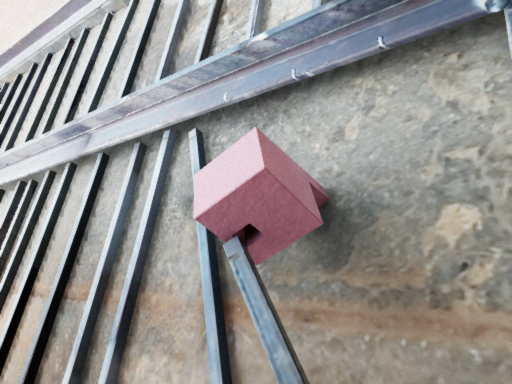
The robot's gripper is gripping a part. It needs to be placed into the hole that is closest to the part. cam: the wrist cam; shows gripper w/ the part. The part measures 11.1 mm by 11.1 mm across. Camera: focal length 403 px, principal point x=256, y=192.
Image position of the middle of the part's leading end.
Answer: x=234, y=244
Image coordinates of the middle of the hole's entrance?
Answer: x=248, y=235
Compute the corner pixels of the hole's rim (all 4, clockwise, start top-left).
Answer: x=231, y=235, x=249, y=223, x=265, y=235, x=246, y=247
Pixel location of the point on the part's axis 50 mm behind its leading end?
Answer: x=262, y=310
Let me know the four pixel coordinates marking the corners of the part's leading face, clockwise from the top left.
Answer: x=221, y=244, x=237, y=234, x=245, y=244, x=230, y=254
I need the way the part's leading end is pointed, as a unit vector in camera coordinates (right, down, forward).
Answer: [-0.33, -0.57, 0.75]
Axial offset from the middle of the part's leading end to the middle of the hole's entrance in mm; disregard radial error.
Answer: 4.1 mm
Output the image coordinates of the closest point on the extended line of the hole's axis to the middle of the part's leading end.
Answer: x=248, y=240
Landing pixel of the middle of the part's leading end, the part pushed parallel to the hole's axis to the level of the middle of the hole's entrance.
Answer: x=233, y=239
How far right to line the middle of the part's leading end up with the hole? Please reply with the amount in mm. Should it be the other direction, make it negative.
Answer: 9.1
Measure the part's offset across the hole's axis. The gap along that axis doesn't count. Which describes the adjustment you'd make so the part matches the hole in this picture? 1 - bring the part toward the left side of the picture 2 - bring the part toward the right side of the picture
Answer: 2
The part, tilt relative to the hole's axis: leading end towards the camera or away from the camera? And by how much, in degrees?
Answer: Away, 1°
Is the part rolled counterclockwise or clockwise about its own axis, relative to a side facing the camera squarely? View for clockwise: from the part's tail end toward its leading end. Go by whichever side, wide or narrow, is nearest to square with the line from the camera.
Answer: Counterclockwise
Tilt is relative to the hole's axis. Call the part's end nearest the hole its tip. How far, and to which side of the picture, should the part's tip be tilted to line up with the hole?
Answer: 13° to the right
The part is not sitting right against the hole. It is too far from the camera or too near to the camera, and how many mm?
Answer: Too far from the camera, by 2.0 mm.
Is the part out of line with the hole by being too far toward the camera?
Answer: No
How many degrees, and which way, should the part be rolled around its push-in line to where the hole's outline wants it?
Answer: 13° counterclockwise.
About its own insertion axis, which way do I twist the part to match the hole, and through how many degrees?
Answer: Counterclockwise, through 13 degrees.
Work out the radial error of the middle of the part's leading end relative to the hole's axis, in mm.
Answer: 9.3 mm
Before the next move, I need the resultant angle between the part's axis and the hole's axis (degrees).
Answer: 13°
